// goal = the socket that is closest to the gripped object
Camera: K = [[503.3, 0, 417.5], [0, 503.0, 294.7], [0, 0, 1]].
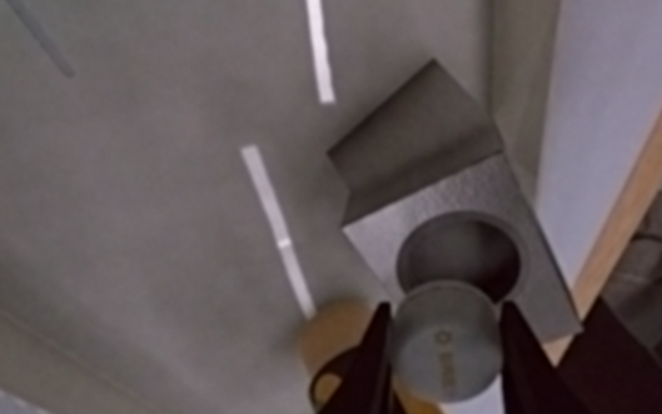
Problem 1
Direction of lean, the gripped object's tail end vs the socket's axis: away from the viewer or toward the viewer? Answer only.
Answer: Toward
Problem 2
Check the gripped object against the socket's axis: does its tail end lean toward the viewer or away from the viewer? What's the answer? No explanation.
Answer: Toward
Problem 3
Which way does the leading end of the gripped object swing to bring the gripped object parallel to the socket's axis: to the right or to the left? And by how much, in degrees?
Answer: 1.1 degrees right
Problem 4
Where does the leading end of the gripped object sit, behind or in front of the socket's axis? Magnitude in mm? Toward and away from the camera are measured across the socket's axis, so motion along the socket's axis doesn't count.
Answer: 7.8 mm behind
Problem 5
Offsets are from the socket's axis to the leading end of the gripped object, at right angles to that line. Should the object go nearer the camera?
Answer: Yes
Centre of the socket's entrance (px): (462,269)
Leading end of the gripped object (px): (444,324)
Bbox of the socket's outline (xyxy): [404, 218, 520, 313]
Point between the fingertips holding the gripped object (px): (446,313)
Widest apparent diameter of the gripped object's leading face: 104 px
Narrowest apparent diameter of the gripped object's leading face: 84 px
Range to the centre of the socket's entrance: 15.9 cm
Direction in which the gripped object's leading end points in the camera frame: [0.01, -0.54, 0.84]
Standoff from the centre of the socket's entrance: 16.4 mm
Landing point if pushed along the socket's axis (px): (444,290)
